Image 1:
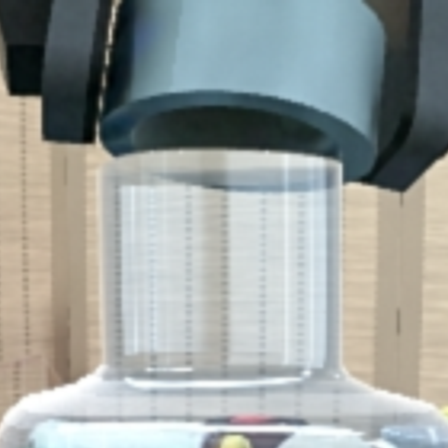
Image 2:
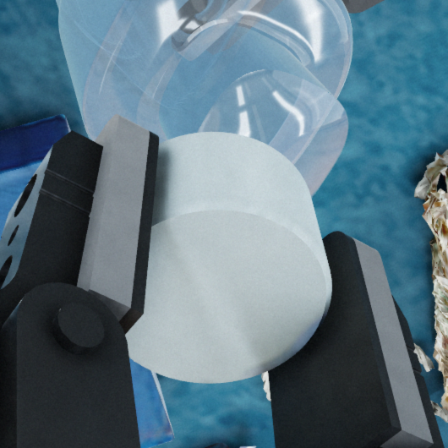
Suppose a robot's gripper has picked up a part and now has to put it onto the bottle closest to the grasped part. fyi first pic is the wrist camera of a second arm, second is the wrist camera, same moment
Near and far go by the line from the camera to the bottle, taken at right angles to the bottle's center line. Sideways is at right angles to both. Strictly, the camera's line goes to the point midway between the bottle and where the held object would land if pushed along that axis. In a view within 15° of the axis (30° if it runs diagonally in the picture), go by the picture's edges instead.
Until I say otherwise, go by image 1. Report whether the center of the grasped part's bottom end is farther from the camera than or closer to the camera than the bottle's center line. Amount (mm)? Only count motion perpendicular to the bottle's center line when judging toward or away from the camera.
farther, 14.6 mm
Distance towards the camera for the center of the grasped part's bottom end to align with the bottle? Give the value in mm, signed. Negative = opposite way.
14.6
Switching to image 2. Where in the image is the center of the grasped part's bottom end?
(208, 224)
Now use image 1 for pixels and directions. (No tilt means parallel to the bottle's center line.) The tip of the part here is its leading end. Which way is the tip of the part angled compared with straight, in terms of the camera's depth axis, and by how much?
Toward the camera, 12°
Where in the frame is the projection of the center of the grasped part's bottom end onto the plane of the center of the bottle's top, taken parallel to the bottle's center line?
(236, 185)
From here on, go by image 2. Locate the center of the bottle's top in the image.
(268, 150)
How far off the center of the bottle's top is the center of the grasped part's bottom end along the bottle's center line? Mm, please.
4.8 mm
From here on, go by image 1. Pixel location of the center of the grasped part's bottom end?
(235, 148)
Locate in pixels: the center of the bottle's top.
(216, 168)
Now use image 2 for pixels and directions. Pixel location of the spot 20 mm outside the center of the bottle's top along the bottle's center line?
(313, 213)
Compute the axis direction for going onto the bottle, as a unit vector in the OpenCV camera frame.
[-0.21, -0.44, 0.87]
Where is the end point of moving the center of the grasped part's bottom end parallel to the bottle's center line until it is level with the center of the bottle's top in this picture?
(200, 208)
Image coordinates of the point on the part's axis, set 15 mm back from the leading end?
(212, 287)
